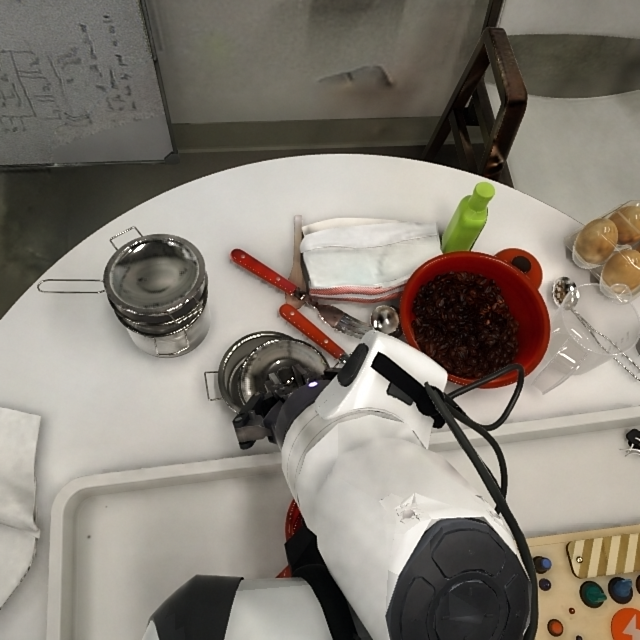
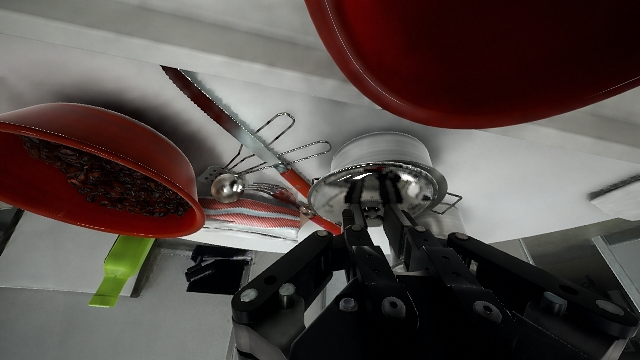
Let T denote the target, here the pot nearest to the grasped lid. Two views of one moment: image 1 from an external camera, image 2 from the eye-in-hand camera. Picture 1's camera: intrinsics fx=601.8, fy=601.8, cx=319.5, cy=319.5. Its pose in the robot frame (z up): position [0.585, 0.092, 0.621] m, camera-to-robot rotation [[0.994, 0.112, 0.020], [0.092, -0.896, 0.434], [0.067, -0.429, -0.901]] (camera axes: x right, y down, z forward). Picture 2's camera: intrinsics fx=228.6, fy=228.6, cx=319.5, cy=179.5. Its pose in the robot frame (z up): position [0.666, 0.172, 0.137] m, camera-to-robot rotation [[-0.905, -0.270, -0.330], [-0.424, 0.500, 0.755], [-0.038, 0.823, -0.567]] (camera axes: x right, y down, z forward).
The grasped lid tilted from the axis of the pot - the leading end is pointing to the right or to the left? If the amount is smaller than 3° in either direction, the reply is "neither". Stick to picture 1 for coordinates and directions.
neither
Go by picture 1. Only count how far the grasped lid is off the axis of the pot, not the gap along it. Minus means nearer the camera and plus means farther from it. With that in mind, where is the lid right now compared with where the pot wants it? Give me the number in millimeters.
-10.6 mm
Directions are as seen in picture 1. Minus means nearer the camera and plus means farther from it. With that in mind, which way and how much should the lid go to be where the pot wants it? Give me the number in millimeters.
+10.6 mm
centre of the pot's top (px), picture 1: (267,374)
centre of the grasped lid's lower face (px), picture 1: (285,381)
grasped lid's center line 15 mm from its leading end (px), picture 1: (285,376)
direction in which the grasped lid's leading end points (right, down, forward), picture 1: [-0.05, 0.44, 0.90]
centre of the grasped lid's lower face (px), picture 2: (369,199)
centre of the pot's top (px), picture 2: (382,199)
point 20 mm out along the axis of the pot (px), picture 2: (385,221)
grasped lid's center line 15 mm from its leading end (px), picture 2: (371,217)
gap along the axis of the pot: 9.2 mm
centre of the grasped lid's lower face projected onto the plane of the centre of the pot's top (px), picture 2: (368,189)
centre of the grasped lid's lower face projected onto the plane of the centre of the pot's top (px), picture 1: (285,384)
